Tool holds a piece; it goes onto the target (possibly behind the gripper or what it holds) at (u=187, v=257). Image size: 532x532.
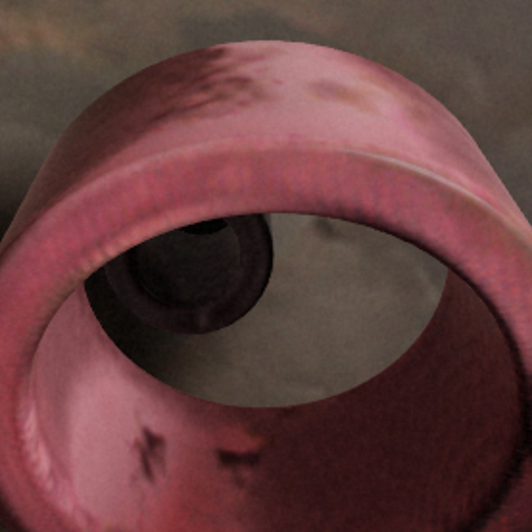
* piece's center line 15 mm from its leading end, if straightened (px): x=266, y=316
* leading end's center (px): x=263, y=263
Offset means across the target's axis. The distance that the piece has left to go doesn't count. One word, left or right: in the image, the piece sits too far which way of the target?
right
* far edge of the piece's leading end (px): x=244, y=442
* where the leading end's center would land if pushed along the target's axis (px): x=262, y=236
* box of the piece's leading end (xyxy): [26, 38, 503, 443]
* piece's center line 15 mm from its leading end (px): x=267, y=336
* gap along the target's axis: 9.4 mm
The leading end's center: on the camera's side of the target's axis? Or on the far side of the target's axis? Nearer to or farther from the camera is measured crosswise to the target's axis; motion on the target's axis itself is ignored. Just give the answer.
camera's side
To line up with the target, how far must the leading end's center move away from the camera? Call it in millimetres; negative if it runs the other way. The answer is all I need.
4.5
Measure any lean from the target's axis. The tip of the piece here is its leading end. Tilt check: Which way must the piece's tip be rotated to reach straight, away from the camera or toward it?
The tip must be rotated 11° away from the camera.
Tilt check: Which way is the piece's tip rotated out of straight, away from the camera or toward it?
The tip is rotated 11° toward the camera.
